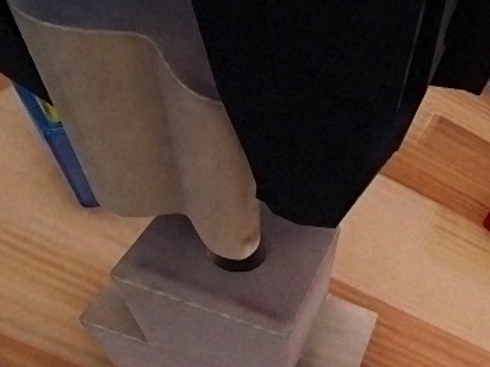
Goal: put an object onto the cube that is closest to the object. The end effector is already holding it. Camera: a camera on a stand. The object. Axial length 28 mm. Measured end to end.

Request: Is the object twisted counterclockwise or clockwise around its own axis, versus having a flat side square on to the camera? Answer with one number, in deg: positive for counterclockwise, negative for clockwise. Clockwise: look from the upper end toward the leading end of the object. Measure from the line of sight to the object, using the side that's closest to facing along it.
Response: -31
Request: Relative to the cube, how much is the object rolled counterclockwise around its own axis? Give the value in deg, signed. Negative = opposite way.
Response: 0
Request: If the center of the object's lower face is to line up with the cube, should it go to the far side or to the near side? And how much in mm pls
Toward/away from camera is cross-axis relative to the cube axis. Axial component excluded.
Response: 4.8 mm to the near side
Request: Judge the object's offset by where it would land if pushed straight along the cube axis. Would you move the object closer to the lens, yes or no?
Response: Yes
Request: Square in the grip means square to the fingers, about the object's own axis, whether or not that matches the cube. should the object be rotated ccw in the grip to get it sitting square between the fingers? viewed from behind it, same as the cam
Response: no
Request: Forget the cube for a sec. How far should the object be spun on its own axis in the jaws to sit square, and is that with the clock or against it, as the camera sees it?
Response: 2 degrees with the clock
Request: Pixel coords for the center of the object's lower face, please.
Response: (206, 185)
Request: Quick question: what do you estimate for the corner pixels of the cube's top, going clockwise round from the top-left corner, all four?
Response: (195, 162), (343, 222), (288, 338), (103, 273)
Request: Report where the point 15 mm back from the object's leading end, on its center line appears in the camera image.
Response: (195, 106)
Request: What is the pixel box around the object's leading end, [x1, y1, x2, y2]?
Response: [83, 113, 303, 267]
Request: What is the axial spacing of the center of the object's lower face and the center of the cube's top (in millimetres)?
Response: 9.7
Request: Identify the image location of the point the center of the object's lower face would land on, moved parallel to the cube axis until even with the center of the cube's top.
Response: (213, 224)
